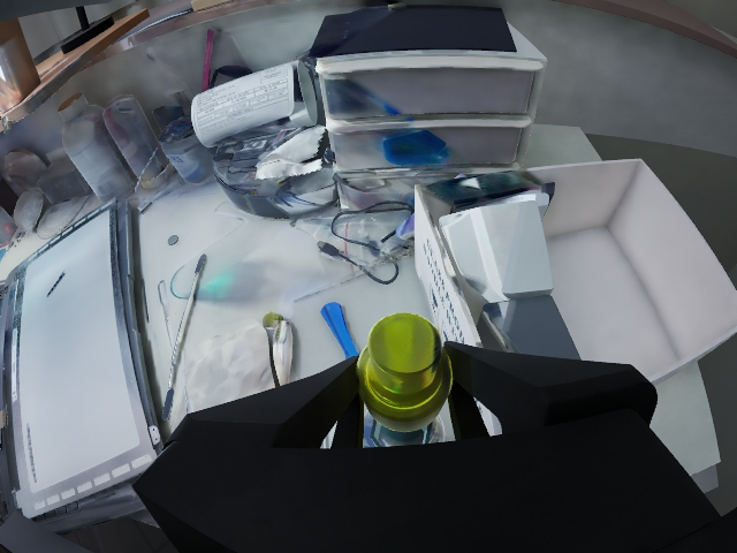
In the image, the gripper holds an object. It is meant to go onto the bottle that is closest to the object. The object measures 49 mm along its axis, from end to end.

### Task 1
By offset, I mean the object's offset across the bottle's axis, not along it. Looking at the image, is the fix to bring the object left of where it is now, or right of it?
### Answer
The fix is to bring it left.
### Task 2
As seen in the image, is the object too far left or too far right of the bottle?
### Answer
Too far right
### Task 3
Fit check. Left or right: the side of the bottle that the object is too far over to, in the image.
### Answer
Right
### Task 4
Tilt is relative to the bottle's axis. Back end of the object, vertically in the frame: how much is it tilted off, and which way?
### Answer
2.4°, down
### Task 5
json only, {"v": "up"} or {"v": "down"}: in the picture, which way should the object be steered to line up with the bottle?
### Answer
{"v": "down"}
